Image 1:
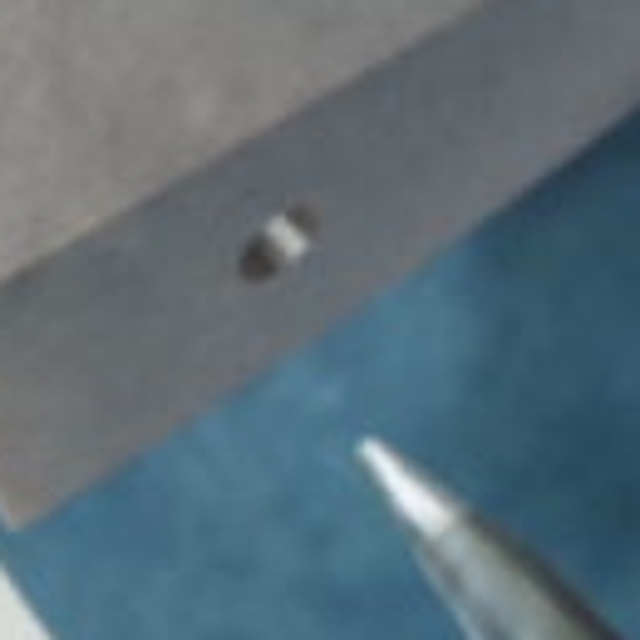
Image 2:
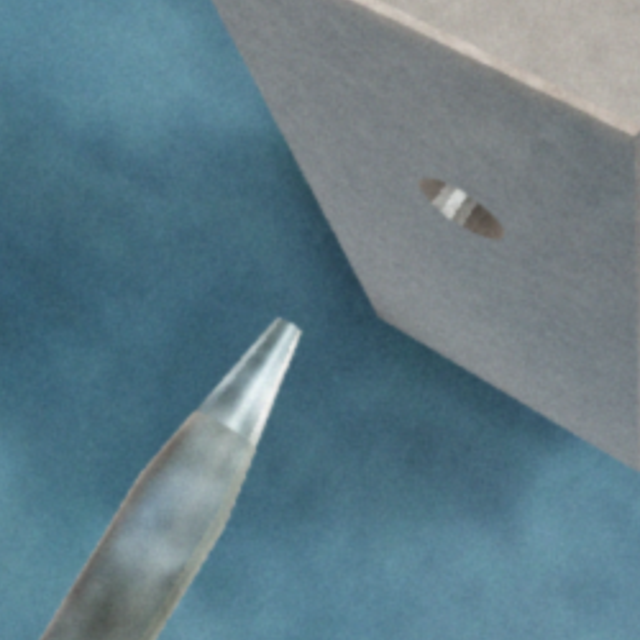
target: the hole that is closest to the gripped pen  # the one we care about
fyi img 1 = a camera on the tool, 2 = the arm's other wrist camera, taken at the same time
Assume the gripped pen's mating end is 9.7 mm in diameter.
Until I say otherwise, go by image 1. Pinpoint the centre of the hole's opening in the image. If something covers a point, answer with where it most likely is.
(278, 245)

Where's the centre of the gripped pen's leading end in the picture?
(365, 447)

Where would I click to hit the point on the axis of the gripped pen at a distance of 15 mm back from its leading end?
(467, 555)

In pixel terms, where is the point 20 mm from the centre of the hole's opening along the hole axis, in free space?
(408, 381)

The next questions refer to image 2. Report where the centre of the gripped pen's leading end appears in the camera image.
(288, 325)

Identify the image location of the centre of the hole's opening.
(461, 209)

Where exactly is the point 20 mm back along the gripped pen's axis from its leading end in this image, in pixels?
(185, 495)

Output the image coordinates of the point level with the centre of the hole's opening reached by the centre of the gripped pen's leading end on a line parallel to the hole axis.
(405, 160)

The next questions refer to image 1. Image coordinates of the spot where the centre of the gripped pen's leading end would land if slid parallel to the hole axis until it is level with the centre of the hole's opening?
(234, 303)

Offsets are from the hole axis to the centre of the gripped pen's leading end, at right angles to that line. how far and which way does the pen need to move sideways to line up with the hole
7 mm right

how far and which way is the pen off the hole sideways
7 mm left

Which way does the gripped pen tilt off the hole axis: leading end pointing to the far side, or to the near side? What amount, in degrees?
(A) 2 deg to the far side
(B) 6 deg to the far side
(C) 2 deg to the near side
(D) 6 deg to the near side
B

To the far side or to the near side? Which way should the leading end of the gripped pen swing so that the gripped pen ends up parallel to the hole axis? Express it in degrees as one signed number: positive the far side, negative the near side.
-6

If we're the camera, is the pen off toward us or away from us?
away from us

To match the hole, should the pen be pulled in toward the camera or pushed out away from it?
Pulled in

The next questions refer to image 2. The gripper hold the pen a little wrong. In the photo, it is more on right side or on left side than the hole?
Left side
